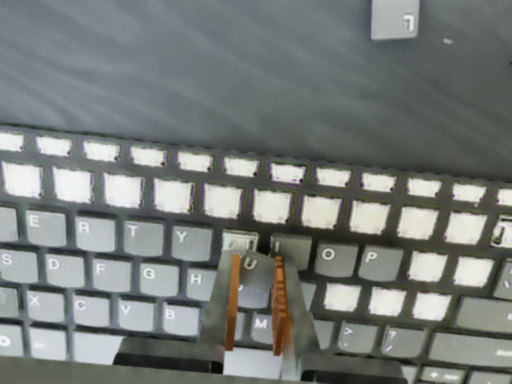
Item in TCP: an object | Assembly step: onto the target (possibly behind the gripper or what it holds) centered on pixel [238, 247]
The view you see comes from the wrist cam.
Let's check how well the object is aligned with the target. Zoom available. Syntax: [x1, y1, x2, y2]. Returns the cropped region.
[190, 180, 310, 300]
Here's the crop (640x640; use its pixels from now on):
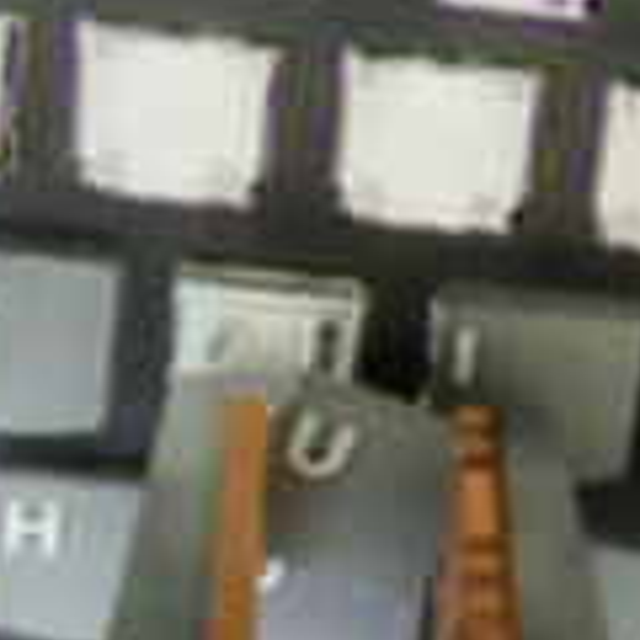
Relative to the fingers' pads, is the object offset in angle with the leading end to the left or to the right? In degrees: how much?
Can't tell exactly from this view: somewhere between 21.0 degrees left and 22.0 degrees right. I'd look again from closer, or from another side.
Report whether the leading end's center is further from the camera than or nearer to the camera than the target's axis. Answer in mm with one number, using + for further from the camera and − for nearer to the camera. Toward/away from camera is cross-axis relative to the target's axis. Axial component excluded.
5.4
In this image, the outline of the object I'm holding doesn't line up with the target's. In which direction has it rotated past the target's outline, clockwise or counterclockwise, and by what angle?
Clockwise, 17.8°.
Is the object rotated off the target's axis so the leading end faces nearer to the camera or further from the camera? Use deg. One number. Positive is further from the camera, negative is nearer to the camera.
0.2
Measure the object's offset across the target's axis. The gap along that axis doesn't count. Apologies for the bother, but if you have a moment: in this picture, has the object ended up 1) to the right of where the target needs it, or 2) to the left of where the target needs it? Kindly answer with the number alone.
1
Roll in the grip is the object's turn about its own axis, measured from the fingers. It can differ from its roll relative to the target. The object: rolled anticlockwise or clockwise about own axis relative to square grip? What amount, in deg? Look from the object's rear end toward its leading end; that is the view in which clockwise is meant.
17.8 degrees clockwise
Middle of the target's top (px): (260, 357)
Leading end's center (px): (356, 483)
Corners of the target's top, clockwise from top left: (174, 269), (363, 288), (343, 444), (159, 425)
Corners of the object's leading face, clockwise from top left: (301, 362), (497, 438), (408, 600), (217, 528)
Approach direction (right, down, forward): [0.01, -0.41, 0.91]
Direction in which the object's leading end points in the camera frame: [0.00, -0.41, 0.91]
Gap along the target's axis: 7.8 mm
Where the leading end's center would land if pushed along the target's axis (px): (357, 426)
